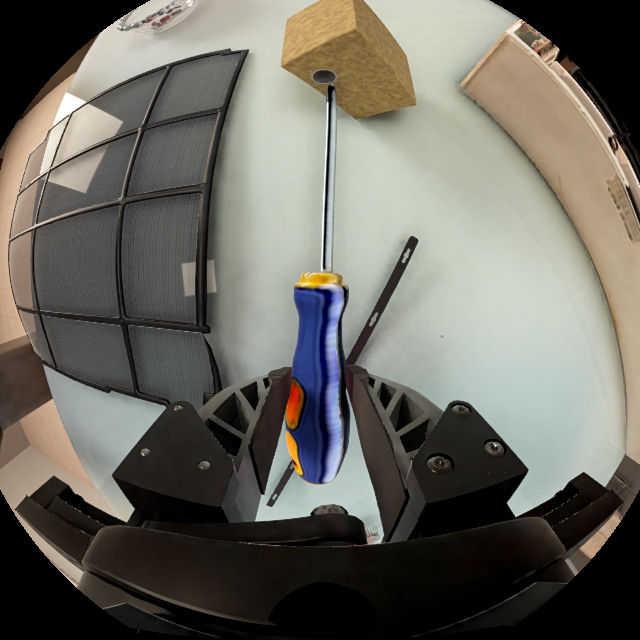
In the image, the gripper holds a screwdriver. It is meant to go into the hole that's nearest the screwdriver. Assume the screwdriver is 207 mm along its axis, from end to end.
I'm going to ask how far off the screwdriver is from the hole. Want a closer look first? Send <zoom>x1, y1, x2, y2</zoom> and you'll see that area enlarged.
<zoom>280, 40, 380, 140</zoom>
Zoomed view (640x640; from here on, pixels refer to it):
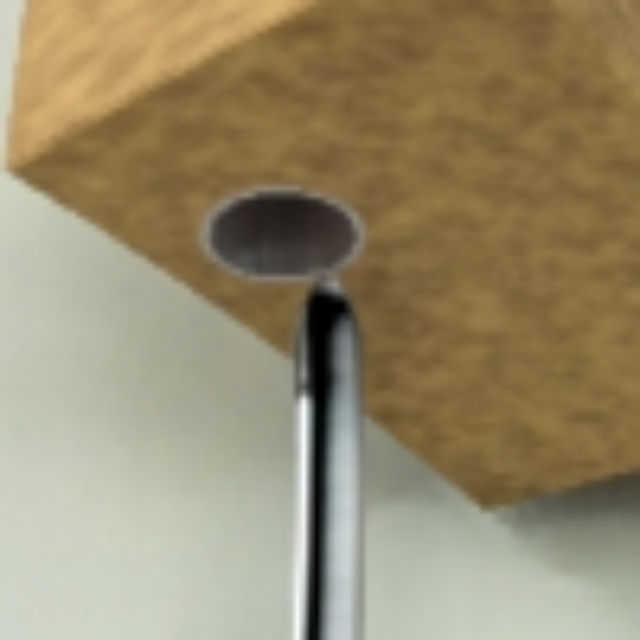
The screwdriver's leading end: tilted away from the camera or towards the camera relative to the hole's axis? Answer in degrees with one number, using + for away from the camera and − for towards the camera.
0.4
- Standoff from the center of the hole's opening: 0.2 mm
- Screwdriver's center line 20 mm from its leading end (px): (323, 464)
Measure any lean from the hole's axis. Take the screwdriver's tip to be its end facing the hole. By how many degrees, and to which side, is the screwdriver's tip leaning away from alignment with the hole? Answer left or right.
1.7 degrees, right
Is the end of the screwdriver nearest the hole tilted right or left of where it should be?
right
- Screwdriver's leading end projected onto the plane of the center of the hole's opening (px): (328, 279)
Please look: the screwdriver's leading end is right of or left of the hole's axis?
Right
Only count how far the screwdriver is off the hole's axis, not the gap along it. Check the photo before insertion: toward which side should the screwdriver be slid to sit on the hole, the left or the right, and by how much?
The left, 3.3 mm
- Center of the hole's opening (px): (283, 235)
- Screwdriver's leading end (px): (328, 281)
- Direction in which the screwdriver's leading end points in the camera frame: [0.03, -0.98, -0.19]
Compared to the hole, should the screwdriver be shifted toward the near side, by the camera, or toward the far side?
Toward the near side, 5.6 mm.
